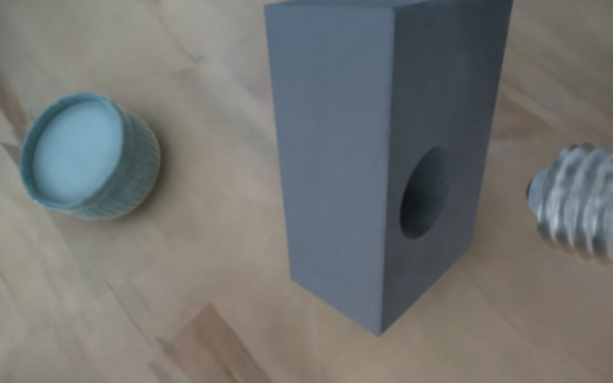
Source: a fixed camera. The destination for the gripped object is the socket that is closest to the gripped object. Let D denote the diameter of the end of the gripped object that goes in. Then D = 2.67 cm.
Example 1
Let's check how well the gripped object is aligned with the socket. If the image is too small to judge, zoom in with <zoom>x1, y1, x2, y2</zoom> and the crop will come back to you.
<zoom>283, 0, 613, 330</zoom>
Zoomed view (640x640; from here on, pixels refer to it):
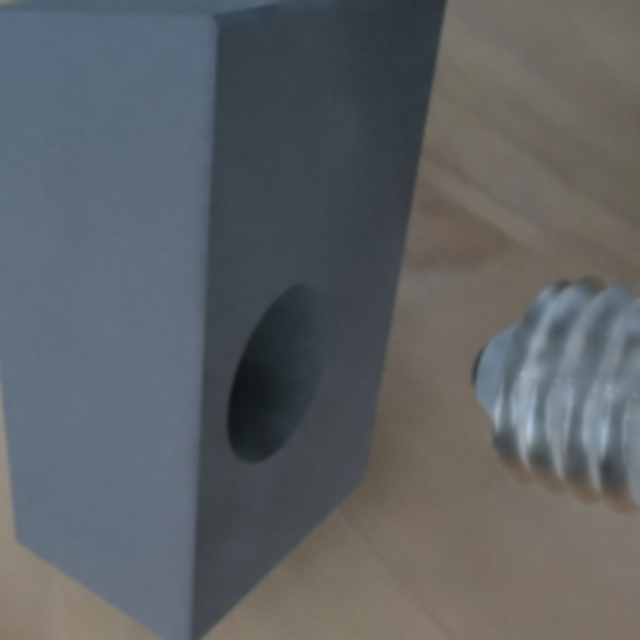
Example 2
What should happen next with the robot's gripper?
Tilt the gripped object's rear end 5° toward the bottom of the picture and 10° to the far side, pivoting on its leading end. Shift the gripped object 9.4 mm toward the bottom of the picture and 4.5 mm to the near side. Then push it straight in.
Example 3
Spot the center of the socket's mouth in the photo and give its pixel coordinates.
(282, 375)
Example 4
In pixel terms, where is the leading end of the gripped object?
(482, 367)
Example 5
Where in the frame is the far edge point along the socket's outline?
(318, 384)
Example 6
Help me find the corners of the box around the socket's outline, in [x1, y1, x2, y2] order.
[227, 281, 330, 464]
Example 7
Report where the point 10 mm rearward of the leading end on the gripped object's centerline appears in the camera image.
(566, 384)
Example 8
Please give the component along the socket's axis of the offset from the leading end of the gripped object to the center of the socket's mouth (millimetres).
23.7 mm
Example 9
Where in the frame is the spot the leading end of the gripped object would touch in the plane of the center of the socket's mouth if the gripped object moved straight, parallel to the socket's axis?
(315, 318)
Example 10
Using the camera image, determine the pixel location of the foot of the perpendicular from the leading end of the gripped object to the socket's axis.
(447, 433)
